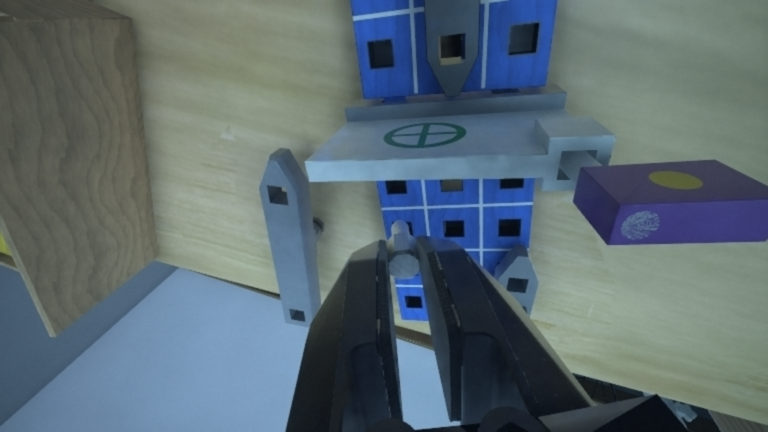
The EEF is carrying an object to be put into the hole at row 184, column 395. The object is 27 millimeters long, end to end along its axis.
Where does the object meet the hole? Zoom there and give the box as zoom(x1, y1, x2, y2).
zoom(330, 140, 480, 290)
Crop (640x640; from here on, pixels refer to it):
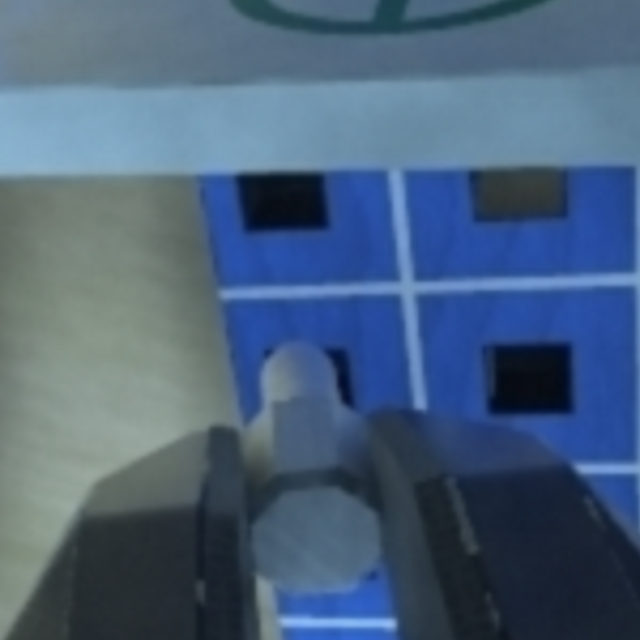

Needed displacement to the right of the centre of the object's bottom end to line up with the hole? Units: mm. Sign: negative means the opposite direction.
-6.3

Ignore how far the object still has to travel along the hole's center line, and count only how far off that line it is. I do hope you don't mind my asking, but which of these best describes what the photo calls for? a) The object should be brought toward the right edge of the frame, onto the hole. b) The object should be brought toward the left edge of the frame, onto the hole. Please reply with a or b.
b

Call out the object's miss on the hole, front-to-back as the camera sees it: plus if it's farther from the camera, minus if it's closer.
+7.9 mm

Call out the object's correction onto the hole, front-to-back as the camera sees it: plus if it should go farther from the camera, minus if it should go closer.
-7.9 mm

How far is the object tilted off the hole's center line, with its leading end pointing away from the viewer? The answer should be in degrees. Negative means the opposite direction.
+8

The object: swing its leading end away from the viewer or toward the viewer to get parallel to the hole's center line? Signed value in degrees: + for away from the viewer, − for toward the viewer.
-8

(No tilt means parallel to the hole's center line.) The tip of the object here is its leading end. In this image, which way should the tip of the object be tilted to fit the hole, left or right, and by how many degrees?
Right, 10 degrees

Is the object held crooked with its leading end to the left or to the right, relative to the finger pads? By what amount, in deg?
Right, 2°
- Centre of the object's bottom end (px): (296, 359)
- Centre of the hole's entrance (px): (281, 191)
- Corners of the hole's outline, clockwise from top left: (234, 155), (317, 150), (327, 226), (247, 230)
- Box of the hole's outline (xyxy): [234, 150, 327, 230]
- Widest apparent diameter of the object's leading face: 58 px
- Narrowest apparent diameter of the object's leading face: 51 px
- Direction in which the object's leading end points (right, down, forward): [-0.01, -0.46, 0.89]
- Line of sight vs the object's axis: 29°
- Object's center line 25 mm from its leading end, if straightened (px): (242, 542)
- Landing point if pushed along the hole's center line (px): (320, 279)
